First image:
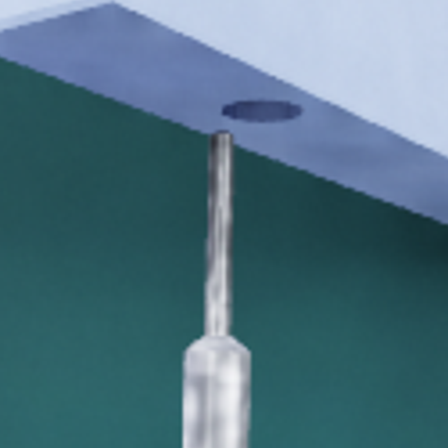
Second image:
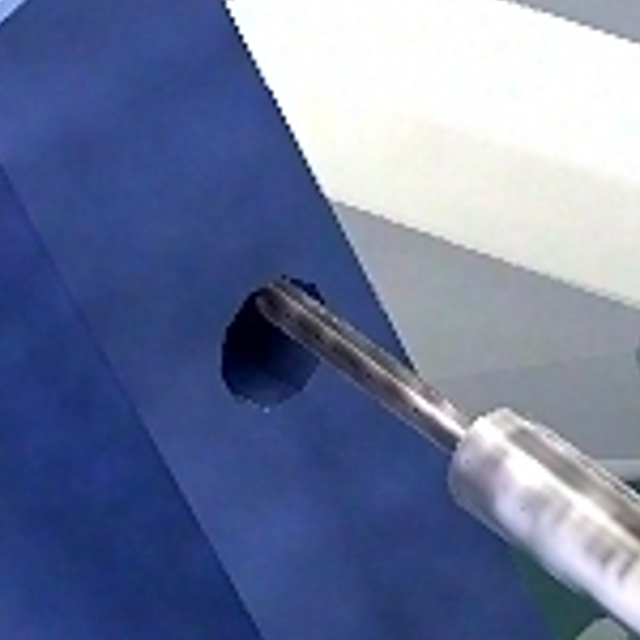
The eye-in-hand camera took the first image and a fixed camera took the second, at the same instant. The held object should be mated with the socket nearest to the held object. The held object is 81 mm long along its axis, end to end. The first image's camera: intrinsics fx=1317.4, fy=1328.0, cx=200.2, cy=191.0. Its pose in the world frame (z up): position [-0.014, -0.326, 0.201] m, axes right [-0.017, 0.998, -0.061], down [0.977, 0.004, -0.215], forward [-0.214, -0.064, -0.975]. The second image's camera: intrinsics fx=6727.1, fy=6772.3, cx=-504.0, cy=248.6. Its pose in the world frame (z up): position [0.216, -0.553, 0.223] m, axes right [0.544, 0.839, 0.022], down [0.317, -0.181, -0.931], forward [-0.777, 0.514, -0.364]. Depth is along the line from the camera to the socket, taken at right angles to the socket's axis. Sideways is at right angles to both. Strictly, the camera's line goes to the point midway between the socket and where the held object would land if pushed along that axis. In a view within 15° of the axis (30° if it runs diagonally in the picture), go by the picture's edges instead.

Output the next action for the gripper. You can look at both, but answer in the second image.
Swing the held object's rear end 7° toward the top of the picture and 3° nearer to the camera, pivoting on its leading end. Move the held object 2.3 mm toward the bottom of the picture and 5.4 mm further from the camera. Then guide it straight in.
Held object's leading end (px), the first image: (222, 131)
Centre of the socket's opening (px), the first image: (262, 111)
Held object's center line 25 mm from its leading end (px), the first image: (216, 419)
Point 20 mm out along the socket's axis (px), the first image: (260, 329)
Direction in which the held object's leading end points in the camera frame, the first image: [0.02, -1.00, 0.08]
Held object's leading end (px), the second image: (268, 293)
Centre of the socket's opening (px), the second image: (275, 343)
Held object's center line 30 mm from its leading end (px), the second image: (626, 558)
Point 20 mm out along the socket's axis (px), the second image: (515, 468)
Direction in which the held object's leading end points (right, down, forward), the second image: [-0.52, -0.44, 0.73]
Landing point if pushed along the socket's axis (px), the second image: (231, 274)
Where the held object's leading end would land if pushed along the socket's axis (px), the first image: (222, 96)
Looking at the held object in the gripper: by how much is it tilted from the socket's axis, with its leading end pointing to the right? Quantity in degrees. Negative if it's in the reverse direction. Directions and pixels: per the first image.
+1
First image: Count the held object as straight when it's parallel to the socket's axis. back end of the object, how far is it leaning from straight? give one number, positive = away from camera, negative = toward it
+8°
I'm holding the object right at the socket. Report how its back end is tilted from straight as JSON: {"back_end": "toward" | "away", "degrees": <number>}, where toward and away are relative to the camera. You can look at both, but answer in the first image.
{"back_end": "away", "degrees": 8}
